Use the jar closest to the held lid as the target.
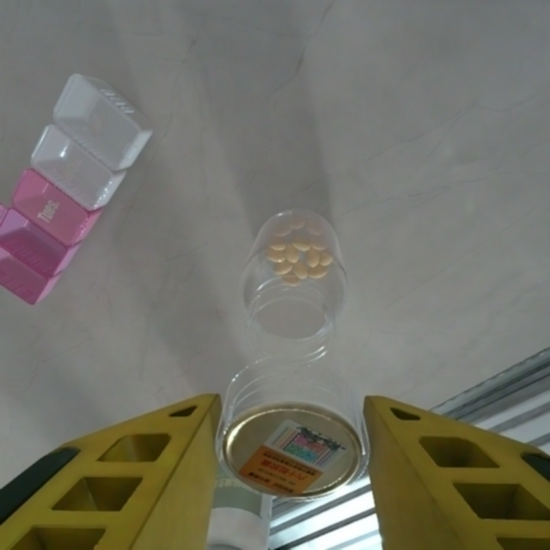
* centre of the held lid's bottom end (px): (292, 407)
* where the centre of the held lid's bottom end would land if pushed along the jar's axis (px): (295, 343)
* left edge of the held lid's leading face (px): (225, 403)
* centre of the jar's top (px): (289, 334)
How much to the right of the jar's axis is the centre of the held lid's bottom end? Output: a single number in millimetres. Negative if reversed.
+3
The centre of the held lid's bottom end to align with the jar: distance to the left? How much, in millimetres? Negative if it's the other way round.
+3
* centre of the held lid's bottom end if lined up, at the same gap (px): (283, 397)
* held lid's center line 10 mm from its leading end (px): (291, 438)
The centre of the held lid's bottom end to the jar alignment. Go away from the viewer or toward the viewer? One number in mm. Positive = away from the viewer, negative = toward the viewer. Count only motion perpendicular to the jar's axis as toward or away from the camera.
-4
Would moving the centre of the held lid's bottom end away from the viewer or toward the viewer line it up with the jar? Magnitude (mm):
4 mm toward
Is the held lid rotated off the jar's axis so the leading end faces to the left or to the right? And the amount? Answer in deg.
2° left
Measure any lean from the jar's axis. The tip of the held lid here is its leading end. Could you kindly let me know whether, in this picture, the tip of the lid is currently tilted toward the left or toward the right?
The tip is tilted toward the left.
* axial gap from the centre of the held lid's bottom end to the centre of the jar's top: 31 mm
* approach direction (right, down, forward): [0.09, -0.42, 0.90]
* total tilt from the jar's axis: 2°
